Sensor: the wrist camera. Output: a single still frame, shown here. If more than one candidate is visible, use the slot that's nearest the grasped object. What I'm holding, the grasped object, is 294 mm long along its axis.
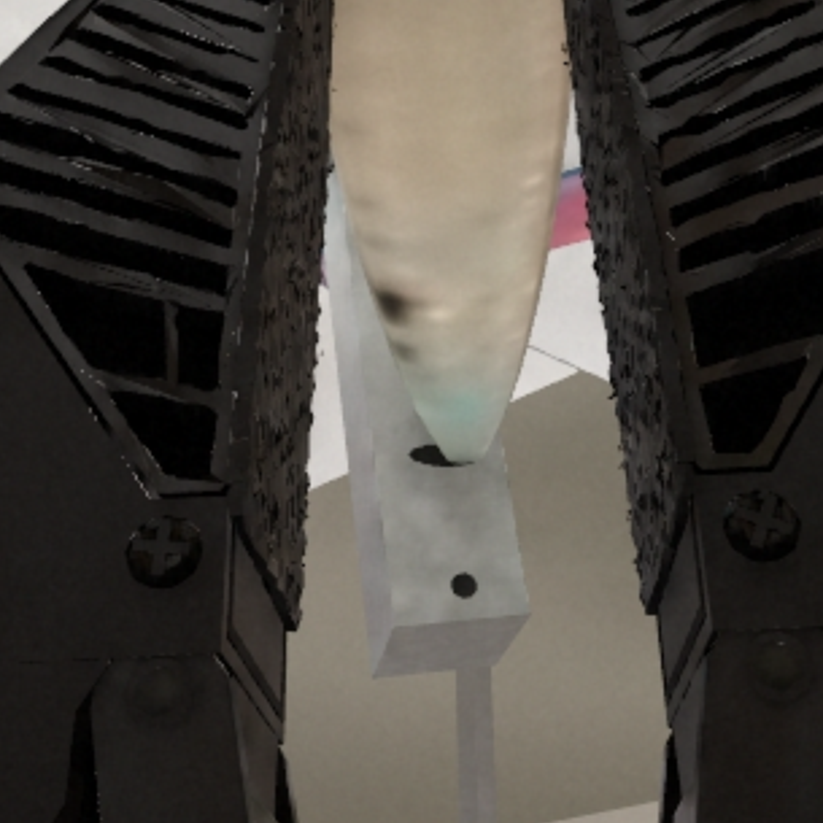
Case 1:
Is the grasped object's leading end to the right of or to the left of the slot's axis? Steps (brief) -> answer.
Leading end at (465, 459), slot at (444, 455)
Gap along the axis ≈ 2.4 mm
Pushed straight in, it lands at (463, 464)
Its miss has a component of 20.5 px right
Scale that way ≈ 5.57 px/mm
Offset = 20.5 / 5.57 = 3.7 mm
Answer: Right
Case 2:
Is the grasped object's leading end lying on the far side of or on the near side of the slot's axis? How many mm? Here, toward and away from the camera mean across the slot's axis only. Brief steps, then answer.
Leading end at (465, 459), slot at (444, 455)
Gap along the axis ≈ 2.4 mm
Pushed straight in, it lands at (463, 464)
Its miss has a component of 1.8 px to the near side
Scale that way ≈ 5.09 px/mm
Offset = 1.8 / 5.09 = 0.4 mm
Answer: Near side, 0.4 mm
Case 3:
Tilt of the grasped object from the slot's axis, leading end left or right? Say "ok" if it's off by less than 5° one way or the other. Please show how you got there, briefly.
Leading end at (465, 459)
50 mm back along its center line: (459, 325)
If it were straight, that would be at (521, 327)
The difference has a component of 58.0 px left
At about 6.81 px/mm, that's 58.0 / 6.81 = 8.5 mm
Its back end leans asin(8.5 / 50) = 10° that way, so its leading end points right
Answer: Right
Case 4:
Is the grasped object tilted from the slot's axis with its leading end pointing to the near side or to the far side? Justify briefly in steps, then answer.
Leading end at (465, 459)
50 mm back along its center line: (459, 325)
If it were straight, that would be at (521, 327)
The difference has a component of 18.4 px to the near side
At about 5.88 px/mm, that's 18.4 / 5.88 = 3.1 mm
Its back end leans asin(3.1 / 50) = 4° that way, so its leading end points to the far side
Answer: Far side
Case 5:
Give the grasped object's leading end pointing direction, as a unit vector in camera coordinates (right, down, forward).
[0.01, 0.48, 0.88]
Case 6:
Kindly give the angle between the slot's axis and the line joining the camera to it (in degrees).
25°
